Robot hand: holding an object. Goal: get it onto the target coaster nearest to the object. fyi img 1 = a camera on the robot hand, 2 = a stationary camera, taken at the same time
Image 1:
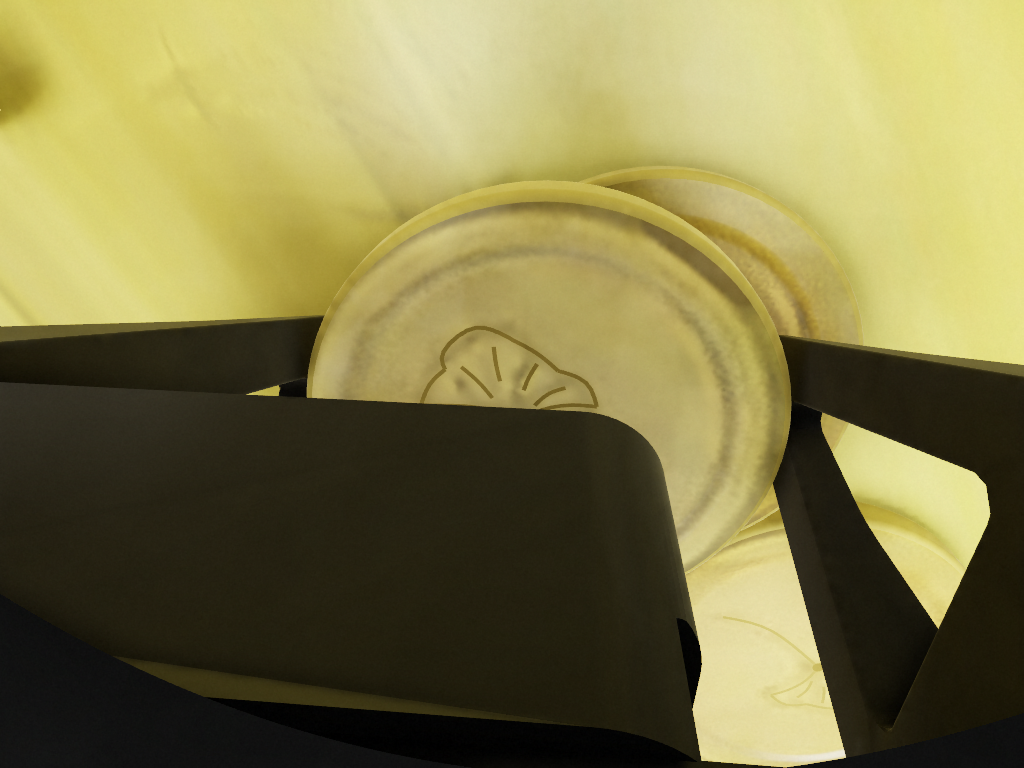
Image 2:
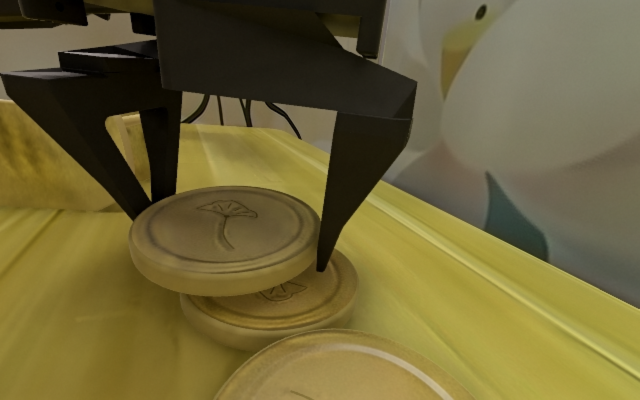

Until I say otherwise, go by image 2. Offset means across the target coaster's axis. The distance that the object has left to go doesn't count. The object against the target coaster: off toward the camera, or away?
away
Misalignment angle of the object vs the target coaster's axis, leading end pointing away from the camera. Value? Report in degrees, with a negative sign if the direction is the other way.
4
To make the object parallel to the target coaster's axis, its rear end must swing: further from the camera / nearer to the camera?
further
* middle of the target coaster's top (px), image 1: (649, 385)
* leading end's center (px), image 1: (543, 409)
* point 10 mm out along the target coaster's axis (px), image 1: (655, 407)
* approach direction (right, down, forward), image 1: [0.08, -0.39, 0.92]
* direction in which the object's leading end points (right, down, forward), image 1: [0.07, -0.47, 0.88]
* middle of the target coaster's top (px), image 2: (274, 268)
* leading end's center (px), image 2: (233, 236)
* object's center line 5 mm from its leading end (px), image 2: (233, 226)
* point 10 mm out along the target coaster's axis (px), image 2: (275, 249)
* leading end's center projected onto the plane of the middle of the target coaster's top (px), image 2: (233, 260)
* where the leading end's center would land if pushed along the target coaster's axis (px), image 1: (546, 381)
